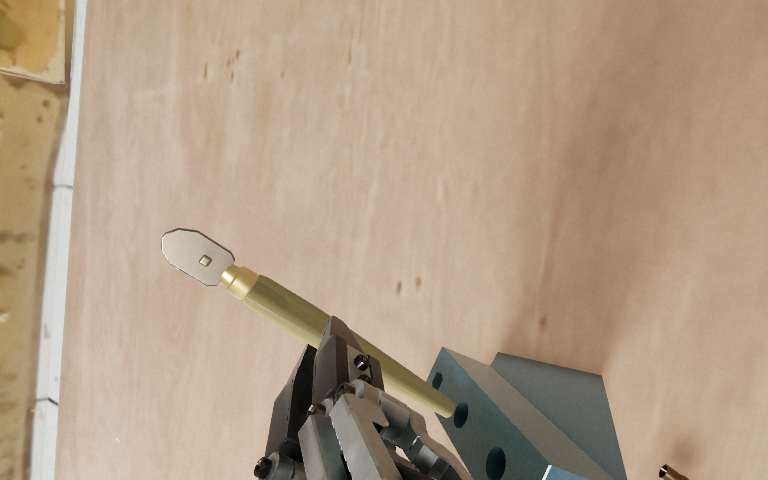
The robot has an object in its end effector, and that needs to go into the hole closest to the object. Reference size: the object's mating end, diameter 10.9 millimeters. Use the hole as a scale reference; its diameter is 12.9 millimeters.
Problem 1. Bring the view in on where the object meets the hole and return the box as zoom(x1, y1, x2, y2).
zoom(350, 330, 490, 470)
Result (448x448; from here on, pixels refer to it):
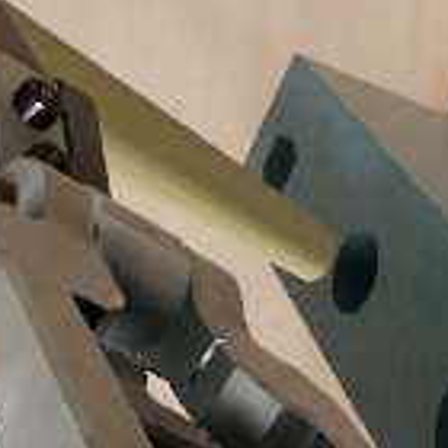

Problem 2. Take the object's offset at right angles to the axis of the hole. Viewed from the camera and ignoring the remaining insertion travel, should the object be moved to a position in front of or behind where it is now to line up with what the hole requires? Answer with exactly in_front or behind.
in_front

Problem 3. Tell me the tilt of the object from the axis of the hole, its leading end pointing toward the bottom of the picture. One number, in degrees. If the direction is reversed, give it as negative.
8

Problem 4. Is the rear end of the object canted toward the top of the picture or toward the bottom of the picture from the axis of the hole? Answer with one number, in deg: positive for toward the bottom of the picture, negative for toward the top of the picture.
-8

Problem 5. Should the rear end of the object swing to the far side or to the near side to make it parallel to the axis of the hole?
far side

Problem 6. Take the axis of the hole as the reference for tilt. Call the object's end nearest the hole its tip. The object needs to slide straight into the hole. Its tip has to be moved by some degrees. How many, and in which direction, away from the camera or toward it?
11 degrees, toward the camera.
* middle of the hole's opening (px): (354, 270)
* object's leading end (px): (316, 253)
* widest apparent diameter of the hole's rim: 88 px
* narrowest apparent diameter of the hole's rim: 43 px
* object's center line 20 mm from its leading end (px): (221, 195)
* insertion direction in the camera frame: [0.89, 0.41, 0.19]
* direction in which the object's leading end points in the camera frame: [0.76, 0.57, 0.31]
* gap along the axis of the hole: 6 mm
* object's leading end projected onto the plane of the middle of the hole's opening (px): (349, 266)
